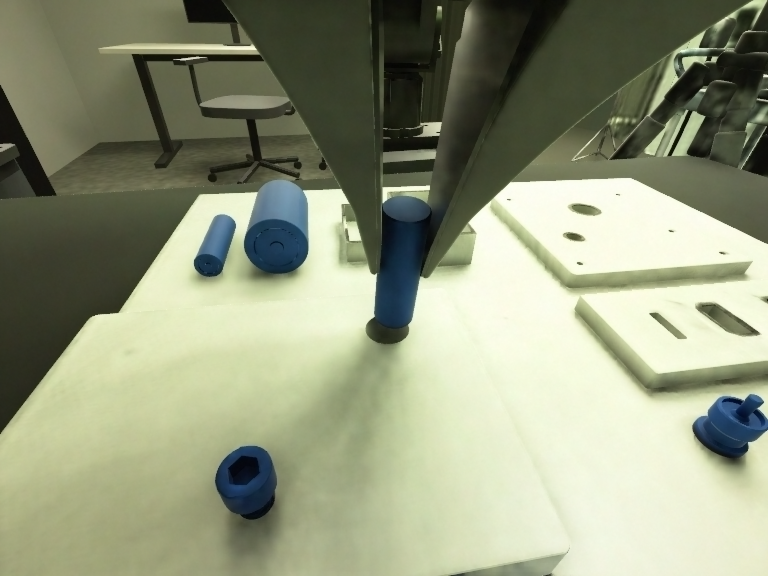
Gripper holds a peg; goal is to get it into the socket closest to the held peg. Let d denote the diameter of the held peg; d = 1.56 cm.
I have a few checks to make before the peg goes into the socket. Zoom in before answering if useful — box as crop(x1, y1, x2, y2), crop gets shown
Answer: crop(300, 180, 500, 380)
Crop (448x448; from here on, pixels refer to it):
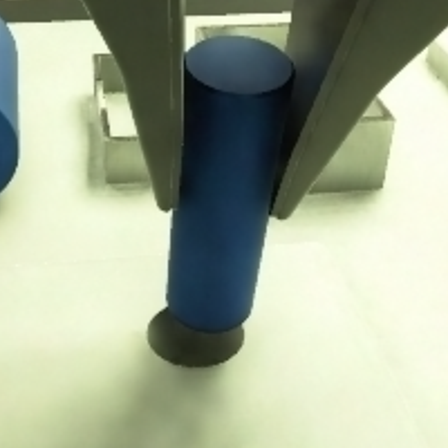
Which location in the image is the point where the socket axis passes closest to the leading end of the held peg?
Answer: (195, 315)
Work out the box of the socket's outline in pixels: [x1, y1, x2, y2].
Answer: [147, 301, 243, 367]
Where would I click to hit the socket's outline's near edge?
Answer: (193, 367)
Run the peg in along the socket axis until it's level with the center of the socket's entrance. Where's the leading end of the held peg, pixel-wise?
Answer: (208, 318)
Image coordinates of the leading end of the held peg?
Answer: (209, 300)
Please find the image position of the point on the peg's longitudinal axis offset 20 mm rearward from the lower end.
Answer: (219, 219)
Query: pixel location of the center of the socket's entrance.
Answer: (195, 332)
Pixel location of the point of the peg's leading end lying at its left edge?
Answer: (165, 297)
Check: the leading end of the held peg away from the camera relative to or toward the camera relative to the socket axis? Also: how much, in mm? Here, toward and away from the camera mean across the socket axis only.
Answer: 4 mm away
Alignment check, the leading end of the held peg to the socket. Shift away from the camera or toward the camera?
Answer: toward
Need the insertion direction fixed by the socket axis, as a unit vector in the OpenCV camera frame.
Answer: [-0.02, 0.81, 0.59]
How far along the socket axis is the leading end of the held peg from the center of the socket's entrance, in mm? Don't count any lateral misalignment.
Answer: 4 mm
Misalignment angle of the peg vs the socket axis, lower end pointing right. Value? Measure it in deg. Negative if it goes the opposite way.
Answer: -3
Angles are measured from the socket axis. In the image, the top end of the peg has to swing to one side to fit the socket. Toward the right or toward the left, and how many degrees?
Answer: Toward the left, 3°
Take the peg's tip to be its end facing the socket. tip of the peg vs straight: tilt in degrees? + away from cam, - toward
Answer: +8°
